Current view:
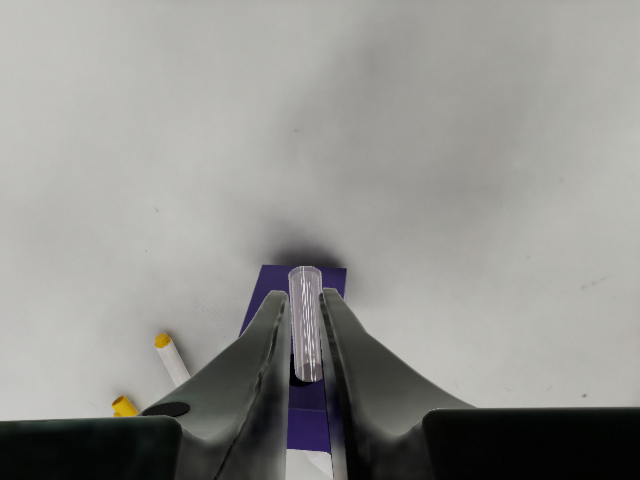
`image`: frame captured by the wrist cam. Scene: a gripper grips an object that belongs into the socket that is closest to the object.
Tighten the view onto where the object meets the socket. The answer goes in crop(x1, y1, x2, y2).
crop(210, 240, 410, 440)
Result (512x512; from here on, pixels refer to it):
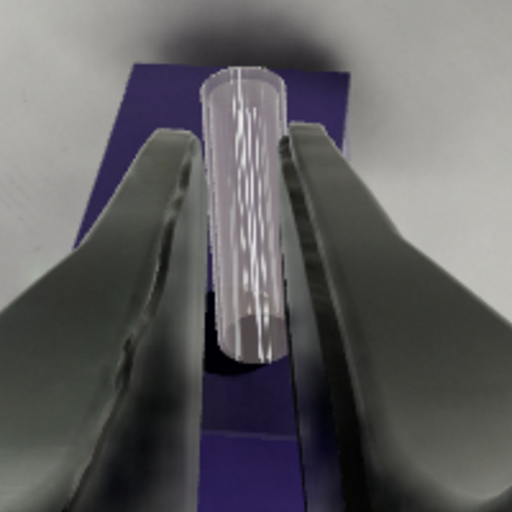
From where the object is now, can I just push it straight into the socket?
Not yet. Swing the object's back end 8° toward the camera, pivoting on its leading end. Shift the object 3.3 mm left and 3.0 mm away from the camera. Then push it straight in.
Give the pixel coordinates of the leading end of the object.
(258, 336)
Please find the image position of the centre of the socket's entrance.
(230, 329)
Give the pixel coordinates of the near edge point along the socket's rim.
(232, 375)
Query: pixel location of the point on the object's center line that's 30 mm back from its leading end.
(245, 123)
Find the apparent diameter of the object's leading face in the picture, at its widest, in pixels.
80 px
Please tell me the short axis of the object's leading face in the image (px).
53 px
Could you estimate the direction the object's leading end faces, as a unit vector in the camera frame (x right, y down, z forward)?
[0.04, 0.90, 0.43]
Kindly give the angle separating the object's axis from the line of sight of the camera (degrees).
50°
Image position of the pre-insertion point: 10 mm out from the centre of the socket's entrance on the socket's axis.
(227, 271)
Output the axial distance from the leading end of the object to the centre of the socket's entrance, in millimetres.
1.9 mm
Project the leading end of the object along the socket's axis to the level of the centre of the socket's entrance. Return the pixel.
(258, 346)
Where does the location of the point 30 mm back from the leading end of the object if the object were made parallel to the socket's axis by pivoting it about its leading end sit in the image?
(249, 145)
